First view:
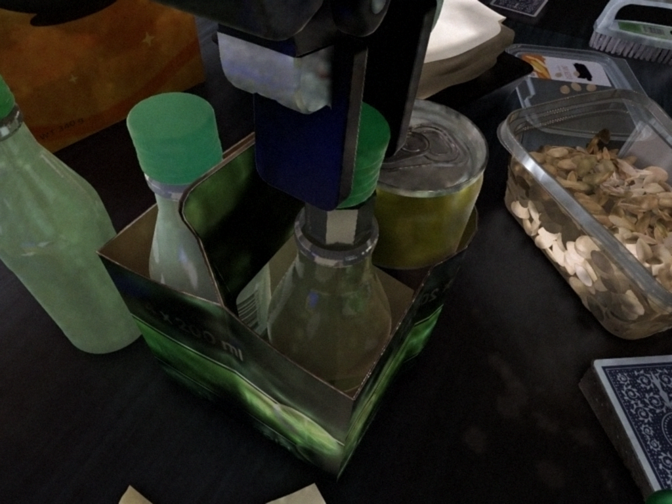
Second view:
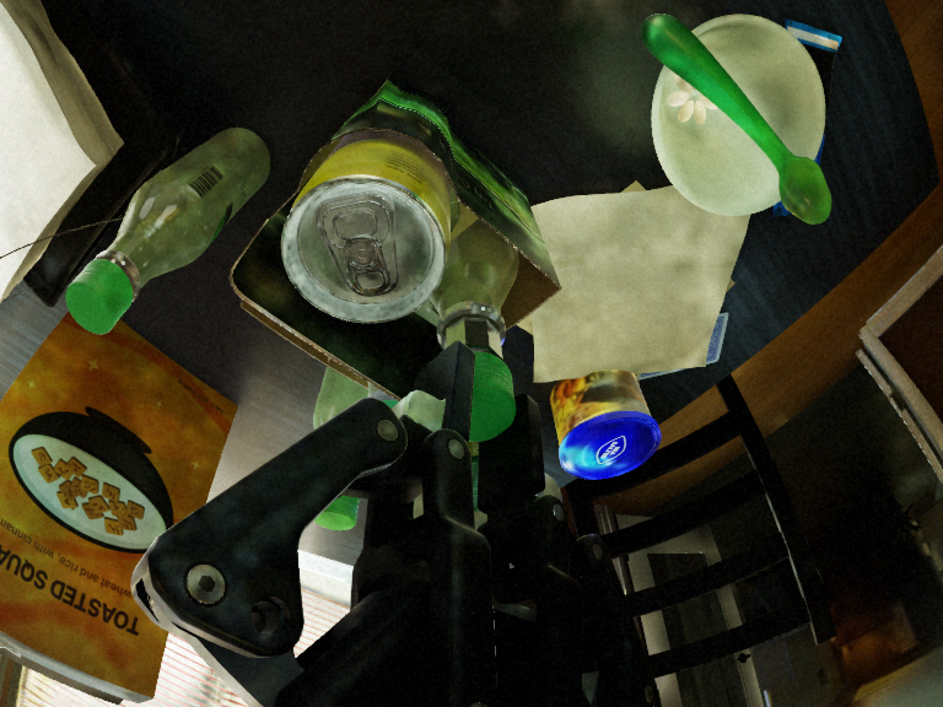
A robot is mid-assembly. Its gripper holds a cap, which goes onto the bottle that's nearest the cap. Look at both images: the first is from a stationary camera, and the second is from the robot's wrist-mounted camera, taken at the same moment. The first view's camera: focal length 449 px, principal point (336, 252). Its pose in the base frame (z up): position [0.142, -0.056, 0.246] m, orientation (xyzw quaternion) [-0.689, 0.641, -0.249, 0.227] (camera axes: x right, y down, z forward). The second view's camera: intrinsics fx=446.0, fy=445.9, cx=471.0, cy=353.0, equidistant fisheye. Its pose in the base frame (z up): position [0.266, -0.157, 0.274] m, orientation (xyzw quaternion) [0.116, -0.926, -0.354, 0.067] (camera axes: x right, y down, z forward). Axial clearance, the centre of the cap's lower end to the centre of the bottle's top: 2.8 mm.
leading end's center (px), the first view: (327, 178)
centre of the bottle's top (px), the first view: (340, 184)
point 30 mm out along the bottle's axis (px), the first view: (348, 82)
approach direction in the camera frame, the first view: [-0.05, 0.63, 0.77]
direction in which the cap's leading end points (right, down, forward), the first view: [-0.18, 0.65, 0.74]
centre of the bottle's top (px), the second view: (473, 366)
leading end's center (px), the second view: (473, 379)
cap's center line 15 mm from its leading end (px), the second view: (475, 408)
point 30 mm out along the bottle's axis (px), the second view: (478, 436)
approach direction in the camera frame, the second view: [-0.04, -0.67, 0.74]
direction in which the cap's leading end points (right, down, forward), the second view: [-0.04, -0.56, 0.83]
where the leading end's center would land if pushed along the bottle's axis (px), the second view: (473, 373)
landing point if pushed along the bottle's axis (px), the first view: (326, 186)
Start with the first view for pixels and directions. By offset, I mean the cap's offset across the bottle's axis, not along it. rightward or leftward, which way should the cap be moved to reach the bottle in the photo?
rightward
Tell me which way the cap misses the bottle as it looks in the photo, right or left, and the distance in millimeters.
Left, 4 millimeters
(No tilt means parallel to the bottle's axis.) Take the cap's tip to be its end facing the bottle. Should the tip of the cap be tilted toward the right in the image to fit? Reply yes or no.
yes
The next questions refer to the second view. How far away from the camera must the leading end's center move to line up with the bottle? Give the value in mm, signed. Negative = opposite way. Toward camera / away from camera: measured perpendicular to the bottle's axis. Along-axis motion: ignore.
-4
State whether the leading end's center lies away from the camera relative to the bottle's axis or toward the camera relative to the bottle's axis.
away
